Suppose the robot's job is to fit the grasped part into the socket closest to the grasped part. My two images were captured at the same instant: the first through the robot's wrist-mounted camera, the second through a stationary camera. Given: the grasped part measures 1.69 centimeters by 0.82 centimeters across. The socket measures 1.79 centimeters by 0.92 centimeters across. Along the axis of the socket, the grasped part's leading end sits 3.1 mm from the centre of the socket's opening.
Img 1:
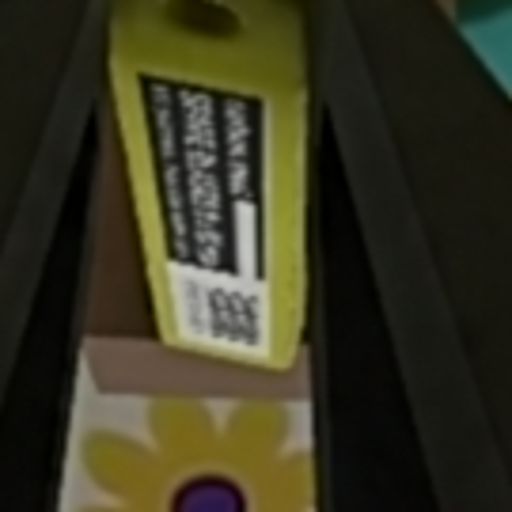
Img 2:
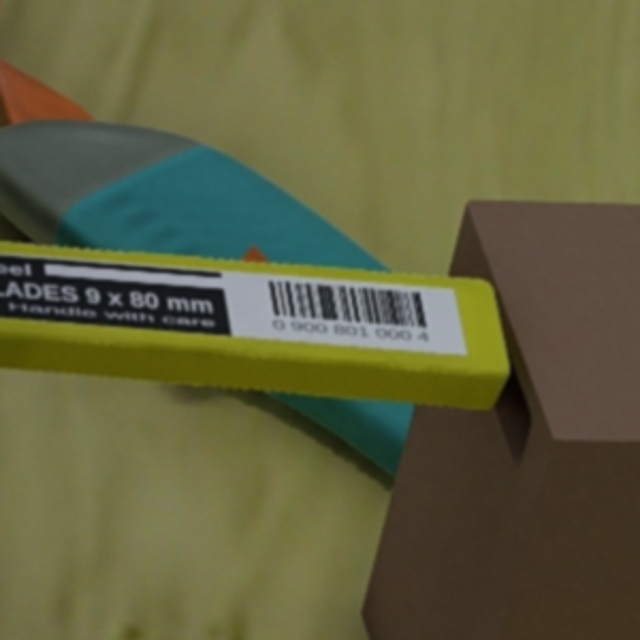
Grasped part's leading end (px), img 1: (232, 331)
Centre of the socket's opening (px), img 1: (215, 286)
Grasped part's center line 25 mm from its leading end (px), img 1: (229, 274)
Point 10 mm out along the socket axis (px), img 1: (212, 259)
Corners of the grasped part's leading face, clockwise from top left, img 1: (176, 289), (303, 316), (289, 372), (161, 344)
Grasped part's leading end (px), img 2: (494, 345)
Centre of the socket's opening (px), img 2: (509, 402)
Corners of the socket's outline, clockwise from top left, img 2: (501, 332), (533, 418), (518, 472), (486, 386)
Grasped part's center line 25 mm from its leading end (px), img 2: (313, 330)
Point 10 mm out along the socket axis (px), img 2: (437, 401)
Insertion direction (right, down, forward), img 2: [0.94, 0.01, 0.33]
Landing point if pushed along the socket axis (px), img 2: (516, 345)
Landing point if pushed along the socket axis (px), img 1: (233, 338)

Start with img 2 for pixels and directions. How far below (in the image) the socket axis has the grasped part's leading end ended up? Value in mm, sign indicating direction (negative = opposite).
-7.5

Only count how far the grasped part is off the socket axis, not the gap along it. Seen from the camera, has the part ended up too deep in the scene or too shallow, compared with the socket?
Too shallow

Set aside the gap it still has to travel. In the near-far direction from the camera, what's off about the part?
It's too near the camera.

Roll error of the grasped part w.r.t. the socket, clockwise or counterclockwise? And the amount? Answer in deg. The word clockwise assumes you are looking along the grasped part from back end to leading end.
11° clockwise

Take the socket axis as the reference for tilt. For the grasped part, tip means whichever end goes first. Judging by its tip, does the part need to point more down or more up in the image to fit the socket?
up

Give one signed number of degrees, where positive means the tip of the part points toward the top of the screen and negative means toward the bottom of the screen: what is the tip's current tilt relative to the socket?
-3

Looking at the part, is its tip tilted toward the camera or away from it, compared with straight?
away

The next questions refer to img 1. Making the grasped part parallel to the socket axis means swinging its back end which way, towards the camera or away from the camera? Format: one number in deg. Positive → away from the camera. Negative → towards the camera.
4

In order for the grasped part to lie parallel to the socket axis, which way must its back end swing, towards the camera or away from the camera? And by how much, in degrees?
4° away
